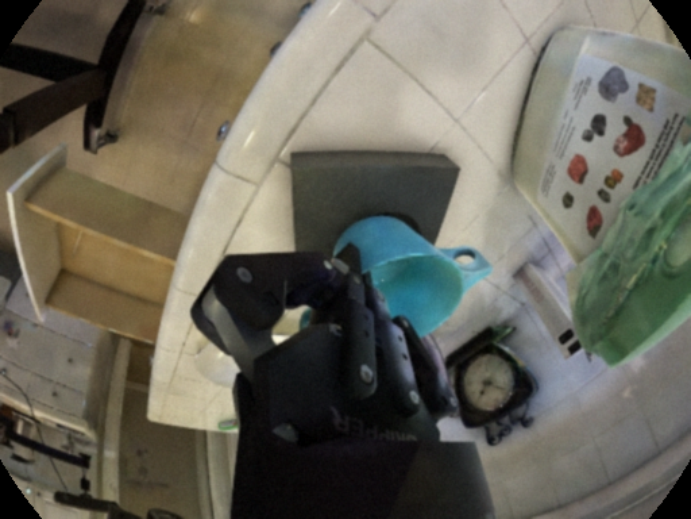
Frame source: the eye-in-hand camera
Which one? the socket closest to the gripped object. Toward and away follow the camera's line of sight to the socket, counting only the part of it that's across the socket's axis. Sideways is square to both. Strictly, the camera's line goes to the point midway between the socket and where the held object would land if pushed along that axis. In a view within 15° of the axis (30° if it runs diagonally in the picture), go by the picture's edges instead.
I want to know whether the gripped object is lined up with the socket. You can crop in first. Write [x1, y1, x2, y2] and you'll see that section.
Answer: [290, 120, 540, 370]
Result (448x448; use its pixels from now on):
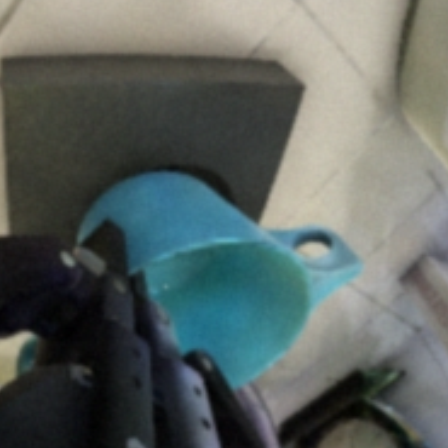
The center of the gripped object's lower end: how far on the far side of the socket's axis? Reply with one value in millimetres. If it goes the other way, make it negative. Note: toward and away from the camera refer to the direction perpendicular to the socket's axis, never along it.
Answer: -17.3
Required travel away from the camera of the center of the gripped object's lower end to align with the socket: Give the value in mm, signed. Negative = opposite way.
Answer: +17.3
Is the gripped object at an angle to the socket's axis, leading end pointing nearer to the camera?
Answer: No
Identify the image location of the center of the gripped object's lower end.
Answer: (150, 231)
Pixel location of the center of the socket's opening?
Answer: (165, 228)
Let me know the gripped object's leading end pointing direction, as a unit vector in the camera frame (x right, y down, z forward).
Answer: [-0.19, -0.65, 0.73]
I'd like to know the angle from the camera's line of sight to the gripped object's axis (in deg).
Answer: 43 degrees
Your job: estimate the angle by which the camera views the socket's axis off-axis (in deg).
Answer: 47 degrees
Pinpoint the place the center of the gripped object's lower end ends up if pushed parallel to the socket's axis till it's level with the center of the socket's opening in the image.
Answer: (141, 211)
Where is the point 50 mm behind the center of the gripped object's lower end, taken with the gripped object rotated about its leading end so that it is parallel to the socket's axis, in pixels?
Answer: (185, 316)
